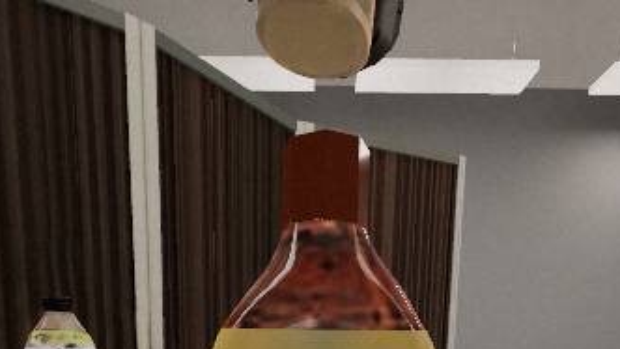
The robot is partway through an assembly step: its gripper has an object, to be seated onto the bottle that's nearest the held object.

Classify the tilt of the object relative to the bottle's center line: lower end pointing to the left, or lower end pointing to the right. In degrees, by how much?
left, 7°
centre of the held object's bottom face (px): [313, 46]
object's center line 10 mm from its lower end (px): [318, 5]
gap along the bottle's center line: 27 mm
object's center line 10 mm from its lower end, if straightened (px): [313, 4]
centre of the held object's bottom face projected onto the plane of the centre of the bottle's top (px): [311, 151]
